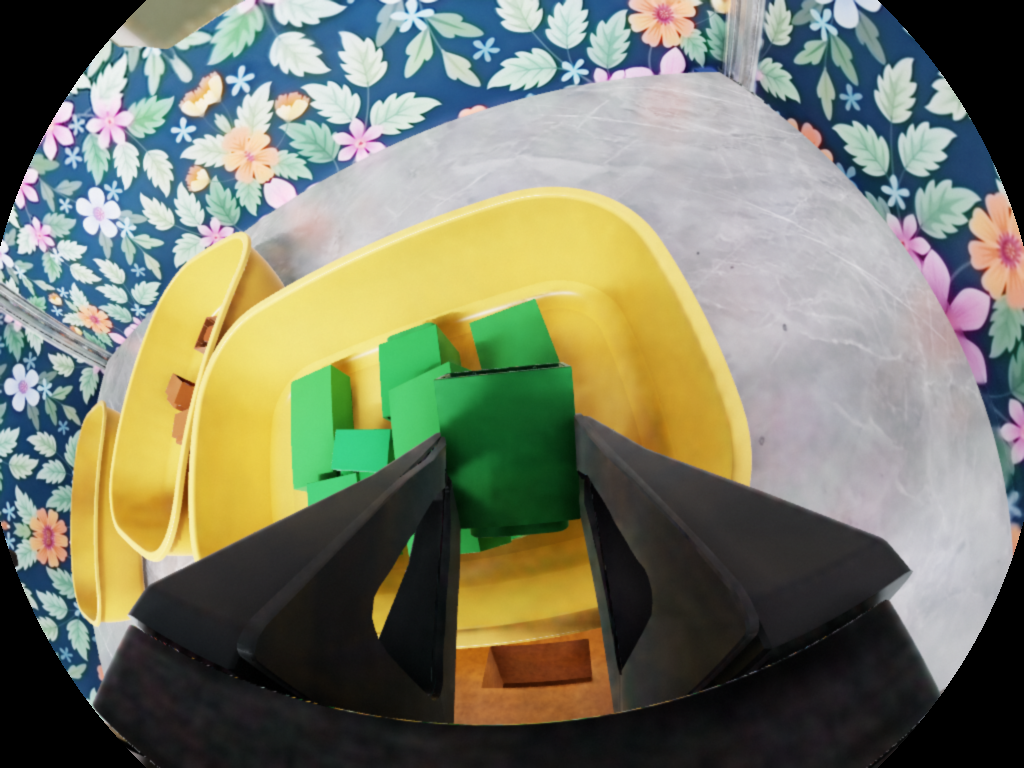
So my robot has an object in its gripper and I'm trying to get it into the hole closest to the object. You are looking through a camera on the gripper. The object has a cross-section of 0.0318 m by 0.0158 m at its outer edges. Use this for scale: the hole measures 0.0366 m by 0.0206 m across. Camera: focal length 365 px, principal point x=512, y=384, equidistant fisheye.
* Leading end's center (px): x=519, y=526
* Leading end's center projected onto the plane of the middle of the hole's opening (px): x=548, y=656

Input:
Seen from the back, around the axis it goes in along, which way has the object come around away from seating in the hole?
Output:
Counterclockwise

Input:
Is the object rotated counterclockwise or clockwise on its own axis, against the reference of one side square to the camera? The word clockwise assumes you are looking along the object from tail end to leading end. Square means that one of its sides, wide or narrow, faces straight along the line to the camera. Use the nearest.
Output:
Clockwise

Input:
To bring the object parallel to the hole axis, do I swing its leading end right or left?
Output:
Right

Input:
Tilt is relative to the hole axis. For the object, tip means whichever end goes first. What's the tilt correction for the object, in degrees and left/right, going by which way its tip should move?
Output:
5° right
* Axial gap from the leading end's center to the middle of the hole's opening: 57.2 mm
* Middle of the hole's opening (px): x=537, y=664
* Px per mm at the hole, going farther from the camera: 2.1
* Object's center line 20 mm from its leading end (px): x=512, y=459

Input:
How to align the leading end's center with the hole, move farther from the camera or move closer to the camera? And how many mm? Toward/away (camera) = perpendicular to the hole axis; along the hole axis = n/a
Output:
2.6 mm closer
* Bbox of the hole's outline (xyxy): [481, 638, 592, 688]
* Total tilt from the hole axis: 5°
